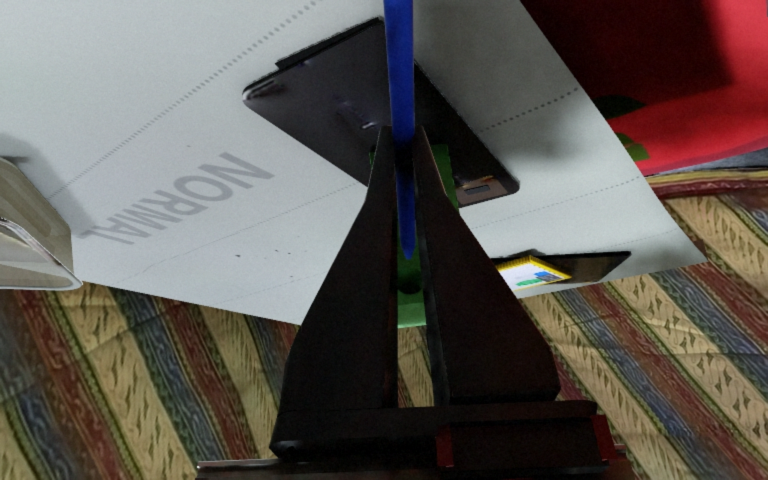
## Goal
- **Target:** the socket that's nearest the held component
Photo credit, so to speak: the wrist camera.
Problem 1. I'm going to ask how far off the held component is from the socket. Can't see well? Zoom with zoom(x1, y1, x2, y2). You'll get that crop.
zoom(330, 190, 450, 310)
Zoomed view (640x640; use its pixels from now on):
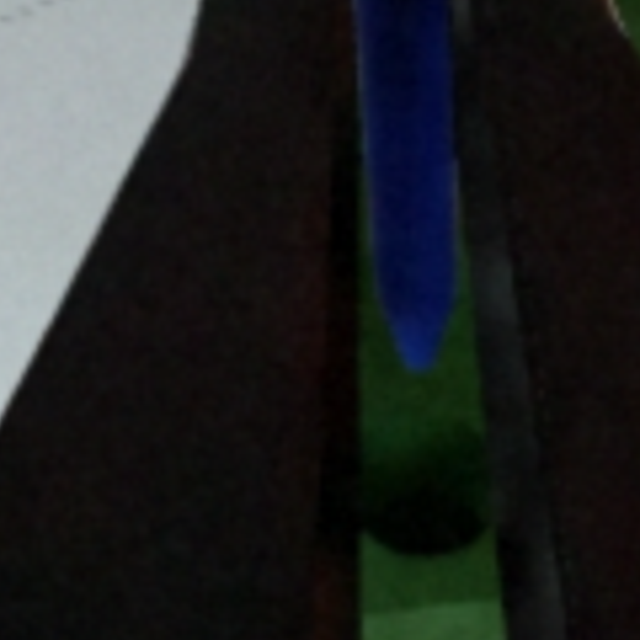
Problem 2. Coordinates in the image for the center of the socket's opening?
[424, 484]
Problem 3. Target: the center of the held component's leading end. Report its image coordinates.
[419, 364]
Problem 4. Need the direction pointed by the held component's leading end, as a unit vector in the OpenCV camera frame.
[0.06, 0.49, 0.87]
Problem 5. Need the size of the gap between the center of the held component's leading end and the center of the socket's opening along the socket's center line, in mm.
3.6 mm
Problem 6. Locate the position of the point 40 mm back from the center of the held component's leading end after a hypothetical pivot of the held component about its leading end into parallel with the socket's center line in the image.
[421, 151]
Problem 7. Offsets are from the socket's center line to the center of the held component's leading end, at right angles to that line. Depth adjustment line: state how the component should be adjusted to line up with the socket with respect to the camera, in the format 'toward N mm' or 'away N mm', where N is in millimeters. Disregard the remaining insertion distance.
toward 8.4 mm
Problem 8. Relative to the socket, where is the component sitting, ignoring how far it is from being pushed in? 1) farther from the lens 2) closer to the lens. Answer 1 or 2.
1
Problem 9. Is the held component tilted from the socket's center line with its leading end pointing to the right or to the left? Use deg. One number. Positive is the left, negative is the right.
-1
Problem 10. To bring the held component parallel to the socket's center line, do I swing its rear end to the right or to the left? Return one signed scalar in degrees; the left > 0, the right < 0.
-1
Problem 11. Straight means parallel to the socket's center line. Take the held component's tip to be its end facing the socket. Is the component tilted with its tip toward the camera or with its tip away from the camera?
It's tilted 8° with its tip toward the camera.
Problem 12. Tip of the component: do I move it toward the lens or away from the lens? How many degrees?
Away from the lens, 8°
